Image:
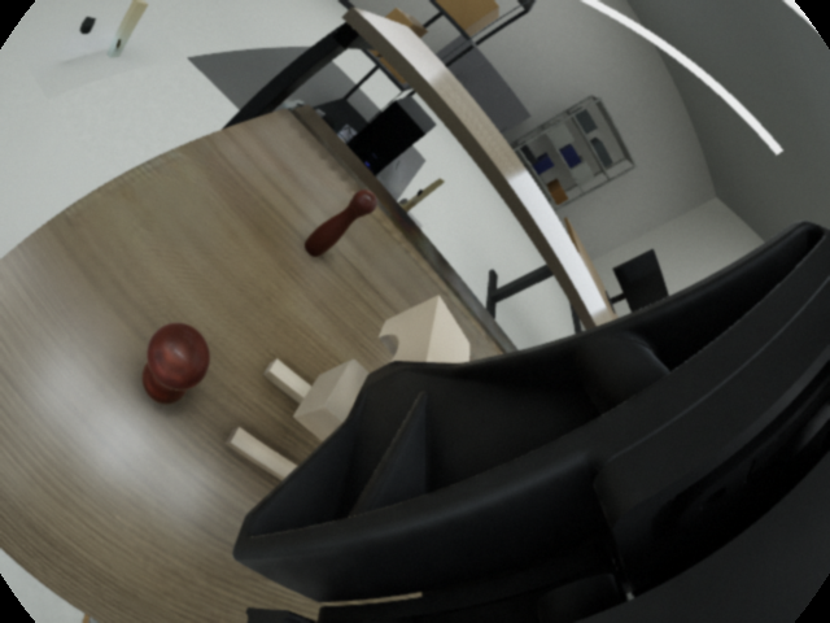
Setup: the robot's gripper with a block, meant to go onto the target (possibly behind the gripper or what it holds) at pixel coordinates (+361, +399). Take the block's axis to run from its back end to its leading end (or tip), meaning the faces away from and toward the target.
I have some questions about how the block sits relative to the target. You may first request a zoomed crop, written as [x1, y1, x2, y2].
[260, 280, 500, 520]
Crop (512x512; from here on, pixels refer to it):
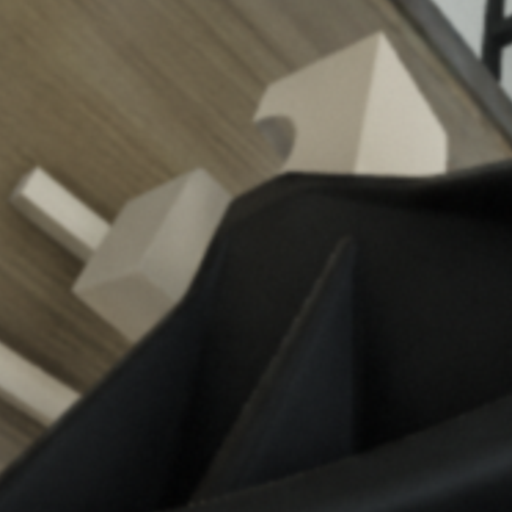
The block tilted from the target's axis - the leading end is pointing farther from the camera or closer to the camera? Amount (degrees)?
12 degrees closer
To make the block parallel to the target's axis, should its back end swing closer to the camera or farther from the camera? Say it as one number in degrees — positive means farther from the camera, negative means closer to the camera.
-12
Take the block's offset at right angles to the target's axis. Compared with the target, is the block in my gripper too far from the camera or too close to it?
It's too close to the camera.
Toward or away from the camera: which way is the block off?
Toward the camera
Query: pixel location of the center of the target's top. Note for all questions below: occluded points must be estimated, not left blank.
[216, 255]
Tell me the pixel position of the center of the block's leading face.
[274, 227]
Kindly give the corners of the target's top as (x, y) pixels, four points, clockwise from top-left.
[200, 162], [282, 243], [235, 350], [138, 267]
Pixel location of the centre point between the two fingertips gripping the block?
[313, 249]
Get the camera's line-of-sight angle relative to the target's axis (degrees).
41
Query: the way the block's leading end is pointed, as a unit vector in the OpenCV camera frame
[-0.84, 0.40, 0.37]
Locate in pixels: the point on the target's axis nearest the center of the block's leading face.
[284, 232]
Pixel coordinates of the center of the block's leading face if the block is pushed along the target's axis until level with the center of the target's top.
[206, 250]
